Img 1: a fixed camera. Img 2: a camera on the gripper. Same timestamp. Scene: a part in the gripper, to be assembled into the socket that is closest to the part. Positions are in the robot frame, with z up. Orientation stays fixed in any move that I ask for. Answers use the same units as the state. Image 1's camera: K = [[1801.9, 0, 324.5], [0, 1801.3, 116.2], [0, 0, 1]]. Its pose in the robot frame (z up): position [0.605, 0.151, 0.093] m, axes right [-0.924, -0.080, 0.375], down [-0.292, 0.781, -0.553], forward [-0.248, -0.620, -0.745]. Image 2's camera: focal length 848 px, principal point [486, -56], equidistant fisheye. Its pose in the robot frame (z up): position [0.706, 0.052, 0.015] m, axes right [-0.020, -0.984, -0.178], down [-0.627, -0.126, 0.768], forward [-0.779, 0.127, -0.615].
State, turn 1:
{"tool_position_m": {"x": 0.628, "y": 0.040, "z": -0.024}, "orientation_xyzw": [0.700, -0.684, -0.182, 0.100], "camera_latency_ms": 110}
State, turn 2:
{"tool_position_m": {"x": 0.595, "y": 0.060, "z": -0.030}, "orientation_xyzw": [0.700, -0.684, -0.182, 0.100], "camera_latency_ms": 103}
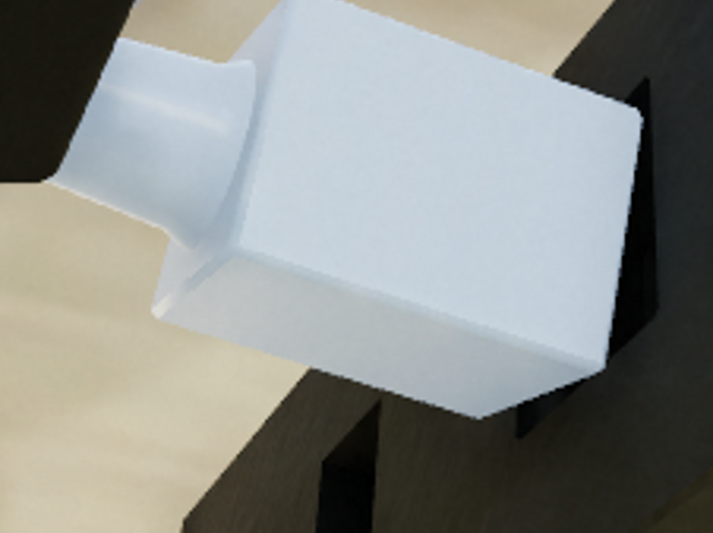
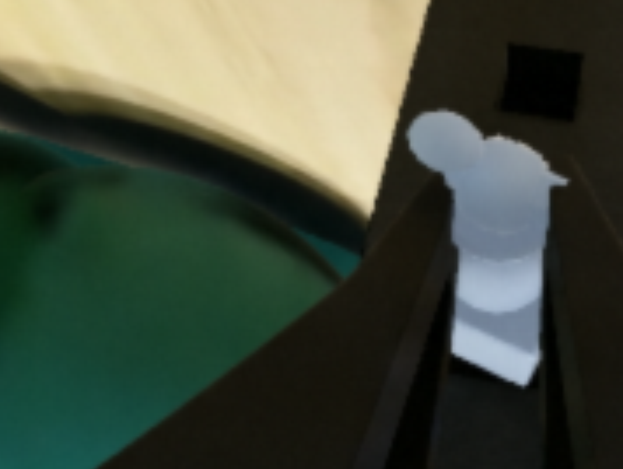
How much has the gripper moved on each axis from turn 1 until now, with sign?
{"x": -0.033, "y": 0.020, "z": -0.006}
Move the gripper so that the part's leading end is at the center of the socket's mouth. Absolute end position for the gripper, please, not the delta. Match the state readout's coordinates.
{"x": 0.594, "y": 0.060, "z": -0.028}
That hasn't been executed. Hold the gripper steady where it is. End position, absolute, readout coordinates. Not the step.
{"x": 0.595, "y": 0.060, "z": -0.030}
